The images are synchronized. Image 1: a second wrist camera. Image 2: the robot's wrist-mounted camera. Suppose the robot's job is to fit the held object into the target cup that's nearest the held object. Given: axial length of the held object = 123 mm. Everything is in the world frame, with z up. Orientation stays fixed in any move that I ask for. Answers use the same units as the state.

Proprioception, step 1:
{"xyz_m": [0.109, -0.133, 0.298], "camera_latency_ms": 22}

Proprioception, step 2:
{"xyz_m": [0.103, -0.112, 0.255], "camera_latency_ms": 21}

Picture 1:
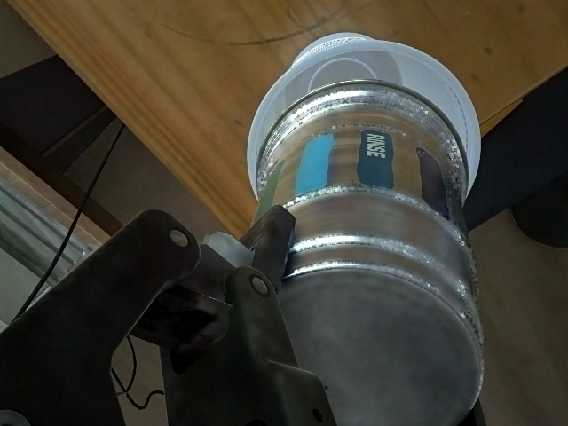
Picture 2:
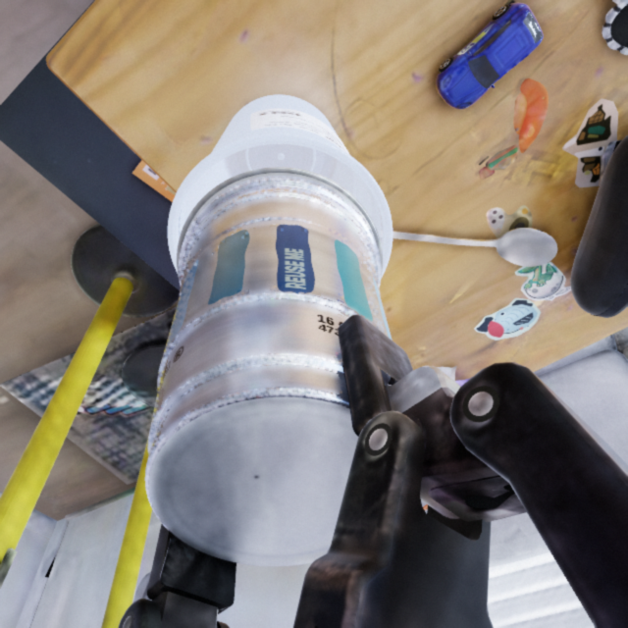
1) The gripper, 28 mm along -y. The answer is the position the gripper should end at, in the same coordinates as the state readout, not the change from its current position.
[0.103, -0.140, 0.255]
